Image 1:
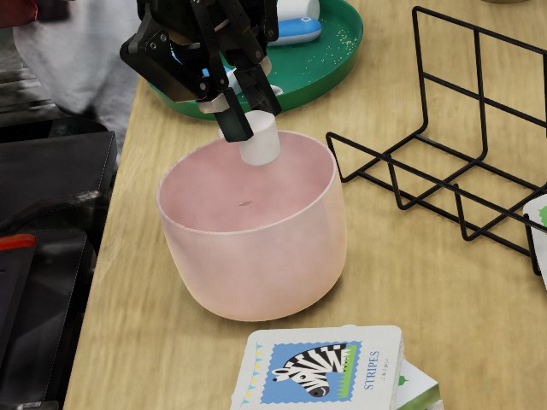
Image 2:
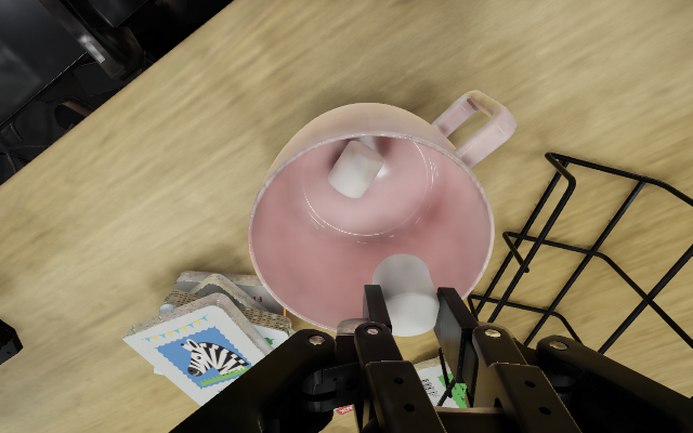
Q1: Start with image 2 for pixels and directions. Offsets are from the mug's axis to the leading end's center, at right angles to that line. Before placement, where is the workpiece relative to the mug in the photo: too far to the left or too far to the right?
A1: It's too far to the right.
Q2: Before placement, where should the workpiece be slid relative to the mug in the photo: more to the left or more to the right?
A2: It should be slid more to the left.
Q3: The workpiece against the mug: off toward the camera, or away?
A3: away
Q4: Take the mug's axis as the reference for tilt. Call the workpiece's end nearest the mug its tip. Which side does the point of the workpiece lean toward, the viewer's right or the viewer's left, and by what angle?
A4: The viewer's left, 2°
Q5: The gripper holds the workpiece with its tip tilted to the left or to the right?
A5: The tip is tilted to the left.
